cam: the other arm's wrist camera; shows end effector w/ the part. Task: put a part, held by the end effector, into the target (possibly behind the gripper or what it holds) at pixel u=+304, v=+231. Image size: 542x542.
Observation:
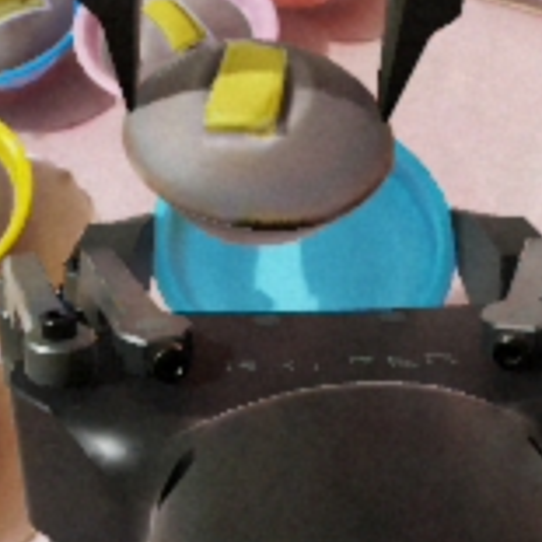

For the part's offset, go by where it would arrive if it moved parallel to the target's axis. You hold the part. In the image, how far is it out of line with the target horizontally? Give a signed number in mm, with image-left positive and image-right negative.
+12.2 mm
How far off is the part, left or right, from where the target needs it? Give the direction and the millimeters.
12.2 mm left
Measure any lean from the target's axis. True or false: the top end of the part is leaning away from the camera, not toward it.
True
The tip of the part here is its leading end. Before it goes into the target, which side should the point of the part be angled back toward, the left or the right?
It should be angled back toward the right.
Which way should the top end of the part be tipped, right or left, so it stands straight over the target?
It should be tipped left.
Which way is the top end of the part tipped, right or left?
It's tipped right.
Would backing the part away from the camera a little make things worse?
Yes
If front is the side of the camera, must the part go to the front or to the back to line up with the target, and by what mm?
To the front, 7.0 mm.
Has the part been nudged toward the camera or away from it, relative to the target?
Away from it
